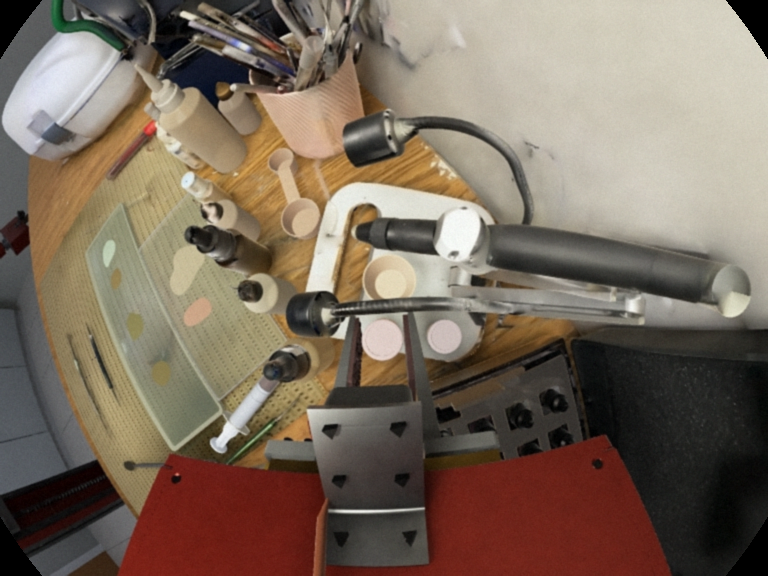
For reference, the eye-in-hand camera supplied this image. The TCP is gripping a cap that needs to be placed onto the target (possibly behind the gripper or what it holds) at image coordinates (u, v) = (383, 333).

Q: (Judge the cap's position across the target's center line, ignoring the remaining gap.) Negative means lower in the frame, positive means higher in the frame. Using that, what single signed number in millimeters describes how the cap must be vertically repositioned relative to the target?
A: +2.2 mm

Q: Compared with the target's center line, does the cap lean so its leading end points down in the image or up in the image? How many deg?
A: Can't tell exactly from this view: probably between 0° and 29° down. A closer look or another angle would help.
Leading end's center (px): (382, 340)
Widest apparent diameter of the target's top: 31 px
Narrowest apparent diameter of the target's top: 31 px
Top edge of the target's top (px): (383, 318)
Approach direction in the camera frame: [0.06, 0.10, 0.99]

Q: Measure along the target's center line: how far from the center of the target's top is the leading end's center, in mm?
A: Hard to tell when looking along the axis: probably 16 to 38 mm. A side view would settle it.
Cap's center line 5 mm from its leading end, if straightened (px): (382, 341)
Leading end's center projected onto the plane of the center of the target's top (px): (385, 337)
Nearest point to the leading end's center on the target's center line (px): (379, 336)
